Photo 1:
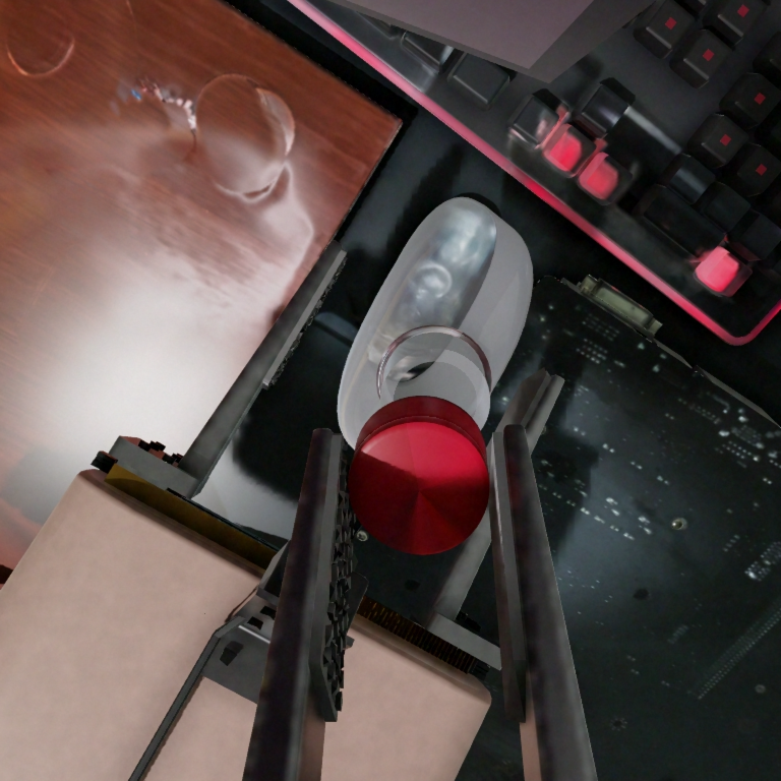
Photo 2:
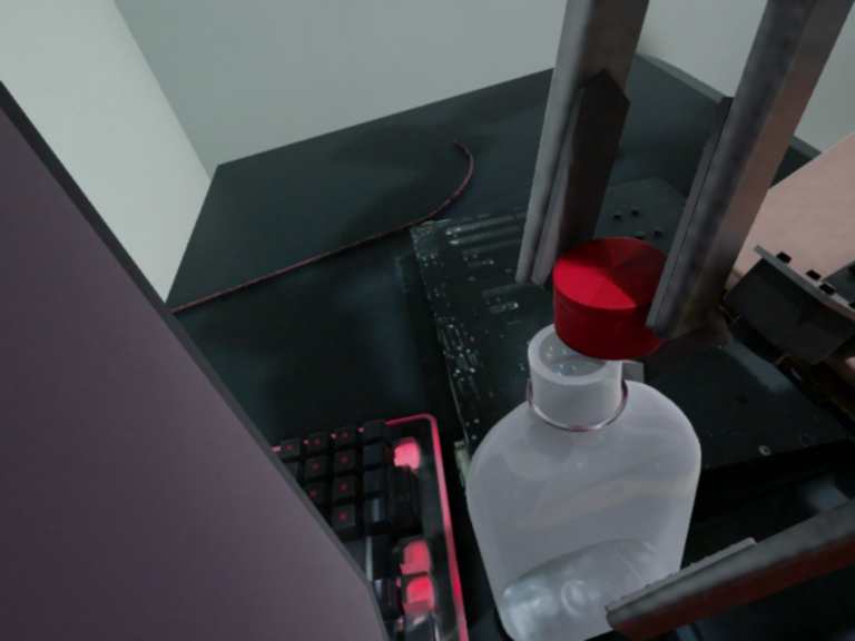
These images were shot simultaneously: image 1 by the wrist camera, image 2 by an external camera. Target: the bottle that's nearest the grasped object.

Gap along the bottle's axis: 3 mm
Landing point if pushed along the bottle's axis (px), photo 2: [610, 328]

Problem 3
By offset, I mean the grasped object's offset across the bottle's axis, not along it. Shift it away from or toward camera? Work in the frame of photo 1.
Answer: Toward

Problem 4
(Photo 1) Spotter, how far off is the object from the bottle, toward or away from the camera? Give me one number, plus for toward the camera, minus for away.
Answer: -13 mm
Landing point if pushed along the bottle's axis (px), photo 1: [421, 454]
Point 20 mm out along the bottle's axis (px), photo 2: [570, 295]

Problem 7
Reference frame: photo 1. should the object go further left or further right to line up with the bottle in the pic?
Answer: further right

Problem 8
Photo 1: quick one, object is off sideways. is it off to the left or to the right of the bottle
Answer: to the left
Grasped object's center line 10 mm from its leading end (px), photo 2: [611, 292]
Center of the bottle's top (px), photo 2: [573, 350]
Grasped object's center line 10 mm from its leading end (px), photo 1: [420, 476]
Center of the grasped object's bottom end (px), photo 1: [421, 459]

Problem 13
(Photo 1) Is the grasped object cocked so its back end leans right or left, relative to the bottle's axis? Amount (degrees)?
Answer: 1° left

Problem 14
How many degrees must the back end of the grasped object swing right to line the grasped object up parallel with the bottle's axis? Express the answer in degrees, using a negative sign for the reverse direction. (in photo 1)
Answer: 1
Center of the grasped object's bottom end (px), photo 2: [610, 319]
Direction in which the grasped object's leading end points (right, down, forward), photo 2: [0.21, 0.73, 0.66]
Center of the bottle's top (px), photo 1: [435, 402]
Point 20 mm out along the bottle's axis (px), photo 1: [436, 430]

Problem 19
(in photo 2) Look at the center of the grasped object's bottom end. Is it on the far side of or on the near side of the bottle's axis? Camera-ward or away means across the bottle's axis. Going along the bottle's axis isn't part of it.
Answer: Far side
